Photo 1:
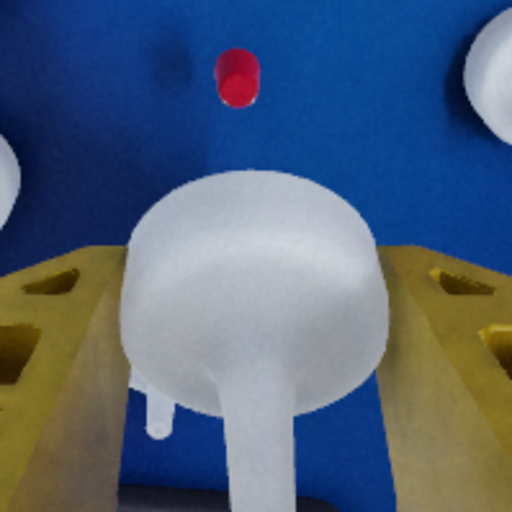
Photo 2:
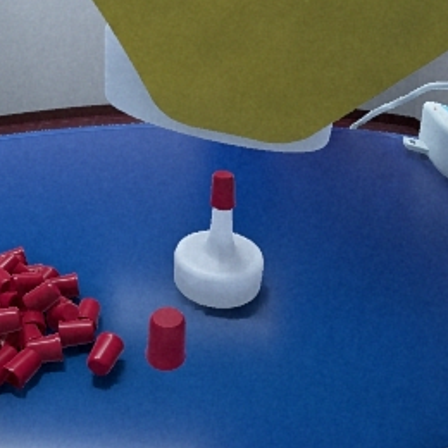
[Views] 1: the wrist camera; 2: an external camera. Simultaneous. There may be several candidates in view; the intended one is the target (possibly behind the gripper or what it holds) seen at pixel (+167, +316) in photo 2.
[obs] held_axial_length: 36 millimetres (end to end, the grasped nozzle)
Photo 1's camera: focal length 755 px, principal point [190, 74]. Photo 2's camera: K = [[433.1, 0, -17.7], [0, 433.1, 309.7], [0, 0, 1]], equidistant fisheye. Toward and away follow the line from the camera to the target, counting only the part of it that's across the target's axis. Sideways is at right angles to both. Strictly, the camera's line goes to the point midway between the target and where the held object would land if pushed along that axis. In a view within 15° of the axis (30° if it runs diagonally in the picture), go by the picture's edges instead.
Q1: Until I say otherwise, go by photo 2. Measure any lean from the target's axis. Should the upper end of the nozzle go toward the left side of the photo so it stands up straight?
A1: Yes
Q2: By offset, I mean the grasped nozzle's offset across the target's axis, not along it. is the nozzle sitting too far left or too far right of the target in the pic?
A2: too far right
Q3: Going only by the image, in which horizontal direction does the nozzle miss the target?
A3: Rightward
